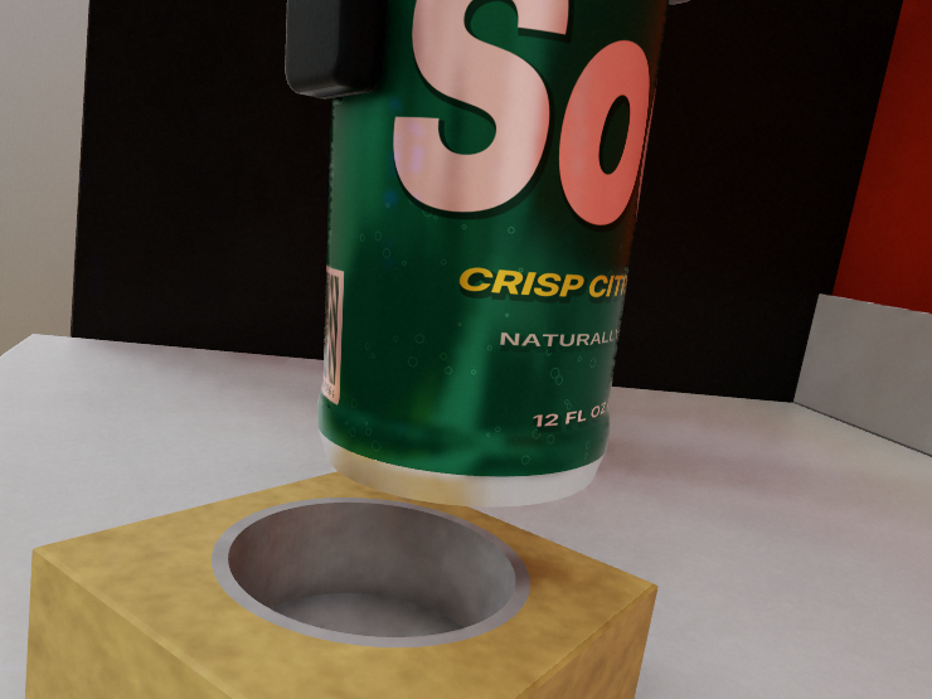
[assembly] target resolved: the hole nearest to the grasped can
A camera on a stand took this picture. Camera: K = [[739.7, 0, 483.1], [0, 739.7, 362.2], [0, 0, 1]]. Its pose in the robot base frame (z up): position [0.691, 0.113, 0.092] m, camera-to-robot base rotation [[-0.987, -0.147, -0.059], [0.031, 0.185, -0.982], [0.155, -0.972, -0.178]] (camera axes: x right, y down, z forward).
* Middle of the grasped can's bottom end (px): [461, 456]
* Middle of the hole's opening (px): [376, 557]
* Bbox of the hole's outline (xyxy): [228, 502, 515, 636]
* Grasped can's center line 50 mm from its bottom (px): [484, 190]
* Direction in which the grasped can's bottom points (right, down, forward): [-0.09, 0.98, 0.19]
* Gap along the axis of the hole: 23 mm
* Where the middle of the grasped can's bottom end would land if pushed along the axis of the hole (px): [443, 568]
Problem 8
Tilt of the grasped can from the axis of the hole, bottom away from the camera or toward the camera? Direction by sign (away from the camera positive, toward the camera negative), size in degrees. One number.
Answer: 0
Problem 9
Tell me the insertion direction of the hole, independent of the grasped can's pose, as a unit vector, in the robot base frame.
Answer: [0.00, 0.00, -1.00]
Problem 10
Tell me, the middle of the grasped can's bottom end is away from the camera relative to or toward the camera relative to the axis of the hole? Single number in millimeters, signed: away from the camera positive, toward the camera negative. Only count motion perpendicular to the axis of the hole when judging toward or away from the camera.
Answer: -1
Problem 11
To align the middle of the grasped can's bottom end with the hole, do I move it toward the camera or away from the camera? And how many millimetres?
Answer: Away, 1 mm
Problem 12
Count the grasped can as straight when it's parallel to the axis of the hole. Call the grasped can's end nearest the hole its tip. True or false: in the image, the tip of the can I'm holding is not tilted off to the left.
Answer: True
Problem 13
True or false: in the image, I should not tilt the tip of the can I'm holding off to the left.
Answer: False
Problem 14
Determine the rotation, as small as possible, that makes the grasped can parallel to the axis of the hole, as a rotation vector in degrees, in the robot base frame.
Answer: [0, -4, 0]
